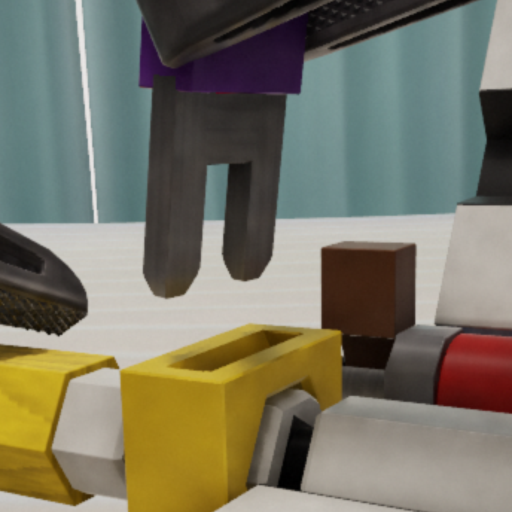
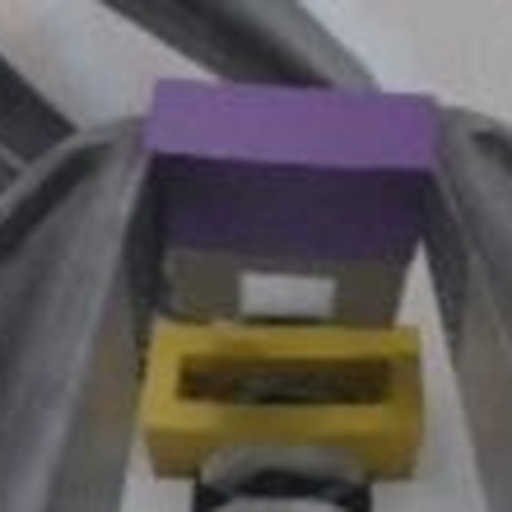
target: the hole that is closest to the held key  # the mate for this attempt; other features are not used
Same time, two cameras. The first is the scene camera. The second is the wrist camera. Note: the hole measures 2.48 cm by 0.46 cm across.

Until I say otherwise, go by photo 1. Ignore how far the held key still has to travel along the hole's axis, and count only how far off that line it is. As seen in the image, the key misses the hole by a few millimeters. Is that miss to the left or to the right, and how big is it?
To the left, 3.6 mm
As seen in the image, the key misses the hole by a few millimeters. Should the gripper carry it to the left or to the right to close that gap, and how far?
To the right, 3.6 mm
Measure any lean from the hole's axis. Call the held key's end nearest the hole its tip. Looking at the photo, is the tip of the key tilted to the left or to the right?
To the left.
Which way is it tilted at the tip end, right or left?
left
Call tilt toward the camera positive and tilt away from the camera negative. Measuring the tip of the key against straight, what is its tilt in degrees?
-3°
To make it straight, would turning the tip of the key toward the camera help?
Yes
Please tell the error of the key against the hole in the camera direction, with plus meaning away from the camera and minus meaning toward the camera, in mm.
+2.3 mm
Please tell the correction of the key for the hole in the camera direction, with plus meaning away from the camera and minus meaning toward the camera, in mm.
-2.3 mm
